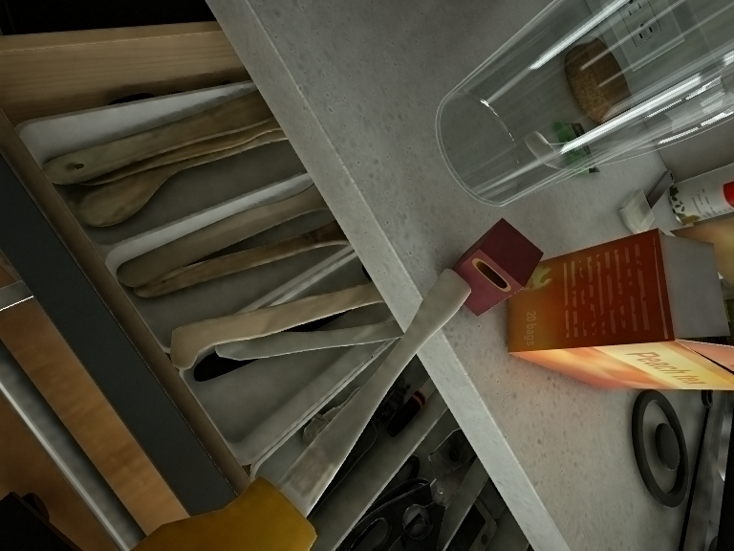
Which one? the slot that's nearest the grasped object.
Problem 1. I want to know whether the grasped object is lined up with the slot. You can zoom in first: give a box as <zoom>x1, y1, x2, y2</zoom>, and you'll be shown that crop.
<zoom>390, 240, 540, 390</zoom>
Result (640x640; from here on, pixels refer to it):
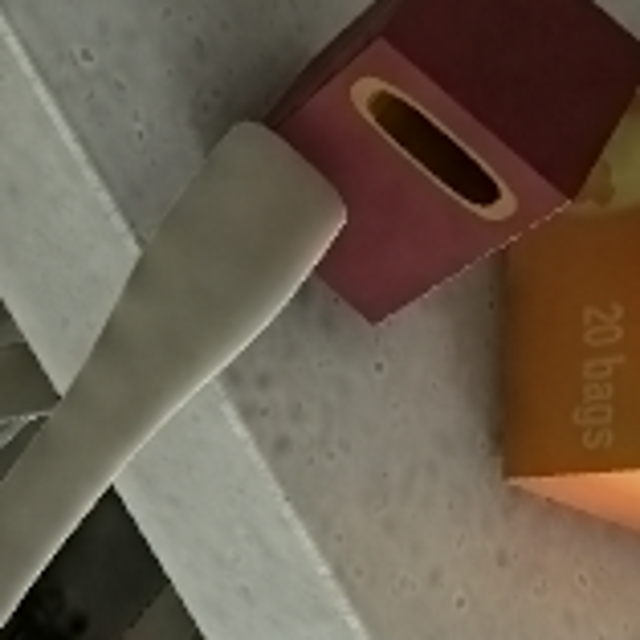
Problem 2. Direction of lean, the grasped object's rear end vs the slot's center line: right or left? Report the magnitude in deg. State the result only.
Right, 1°
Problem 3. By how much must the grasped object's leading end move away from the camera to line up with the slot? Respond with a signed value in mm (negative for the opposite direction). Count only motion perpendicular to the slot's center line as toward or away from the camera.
-12.9
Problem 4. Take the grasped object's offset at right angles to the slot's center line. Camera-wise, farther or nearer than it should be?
Farther
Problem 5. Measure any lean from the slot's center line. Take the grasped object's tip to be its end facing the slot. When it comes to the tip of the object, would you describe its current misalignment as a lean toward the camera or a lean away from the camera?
Away
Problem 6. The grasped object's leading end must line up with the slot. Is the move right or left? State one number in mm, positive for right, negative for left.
14.9
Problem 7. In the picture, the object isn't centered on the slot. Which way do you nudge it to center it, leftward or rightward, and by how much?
Rightward, 14.9 mm
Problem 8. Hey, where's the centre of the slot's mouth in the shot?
(432, 148)
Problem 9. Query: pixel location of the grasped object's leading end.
(295, 164)
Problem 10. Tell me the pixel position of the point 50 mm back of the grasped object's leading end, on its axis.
(147, 363)
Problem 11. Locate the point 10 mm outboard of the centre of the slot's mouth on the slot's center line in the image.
(404, 189)
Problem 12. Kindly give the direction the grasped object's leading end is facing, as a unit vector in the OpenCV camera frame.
[0.56, -0.53, 0.64]
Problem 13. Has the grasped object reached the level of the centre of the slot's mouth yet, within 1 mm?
No
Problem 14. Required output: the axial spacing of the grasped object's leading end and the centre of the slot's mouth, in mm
5.8 mm
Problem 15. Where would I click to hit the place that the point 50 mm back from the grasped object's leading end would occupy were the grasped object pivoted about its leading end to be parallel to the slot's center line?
(131, 380)
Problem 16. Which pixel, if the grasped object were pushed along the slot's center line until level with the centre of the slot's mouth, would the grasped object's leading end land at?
(312, 142)
